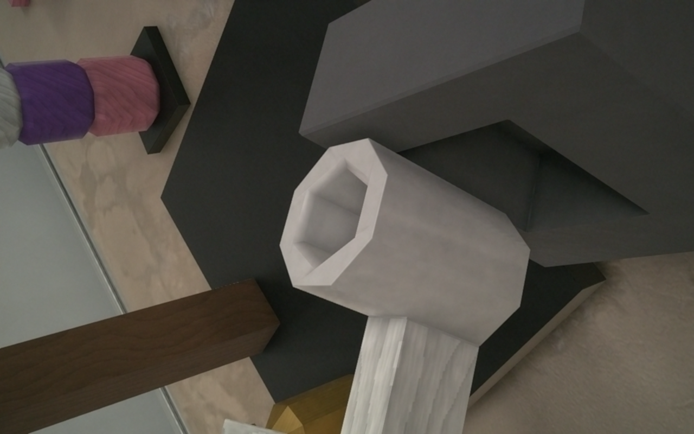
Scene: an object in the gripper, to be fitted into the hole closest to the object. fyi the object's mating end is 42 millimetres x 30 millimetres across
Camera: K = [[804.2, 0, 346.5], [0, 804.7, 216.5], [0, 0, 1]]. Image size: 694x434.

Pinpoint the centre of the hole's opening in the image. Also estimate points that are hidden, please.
[519, 184]

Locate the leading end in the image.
[421, 181]

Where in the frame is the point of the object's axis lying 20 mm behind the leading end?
[400, 270]

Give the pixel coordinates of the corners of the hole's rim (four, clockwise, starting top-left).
[388, 154], [508, 118], [650, 214], [526, 232]

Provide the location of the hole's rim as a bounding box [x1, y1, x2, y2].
[388, 118, 650, 232]

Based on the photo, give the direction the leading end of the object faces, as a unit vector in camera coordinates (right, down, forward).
[0.24, -0.93, 0.27]

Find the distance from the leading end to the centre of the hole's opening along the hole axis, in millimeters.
3 mm

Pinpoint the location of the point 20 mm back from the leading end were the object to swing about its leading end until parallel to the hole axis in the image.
[402, 269]

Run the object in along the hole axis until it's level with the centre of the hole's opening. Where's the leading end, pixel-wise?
[424, 168]

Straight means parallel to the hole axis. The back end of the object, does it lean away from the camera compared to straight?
Yes

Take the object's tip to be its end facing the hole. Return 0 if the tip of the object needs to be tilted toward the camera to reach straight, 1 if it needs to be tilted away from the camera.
1

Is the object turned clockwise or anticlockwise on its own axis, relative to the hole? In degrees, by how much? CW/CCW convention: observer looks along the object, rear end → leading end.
Clockwise, 2 degrees

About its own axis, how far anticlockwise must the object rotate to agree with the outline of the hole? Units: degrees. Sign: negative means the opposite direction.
2

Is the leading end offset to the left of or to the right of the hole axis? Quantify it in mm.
Left, 20 mm

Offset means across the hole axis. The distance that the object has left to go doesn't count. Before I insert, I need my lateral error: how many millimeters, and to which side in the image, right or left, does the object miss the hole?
20 mm, left

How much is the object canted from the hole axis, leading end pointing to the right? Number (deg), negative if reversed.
1

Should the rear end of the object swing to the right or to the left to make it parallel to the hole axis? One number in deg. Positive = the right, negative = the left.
1

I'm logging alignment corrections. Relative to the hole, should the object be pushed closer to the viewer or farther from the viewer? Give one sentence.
It should be pushed closer to the viewer.

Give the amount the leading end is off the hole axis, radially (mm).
20 mm

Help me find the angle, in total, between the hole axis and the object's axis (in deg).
3 degrees
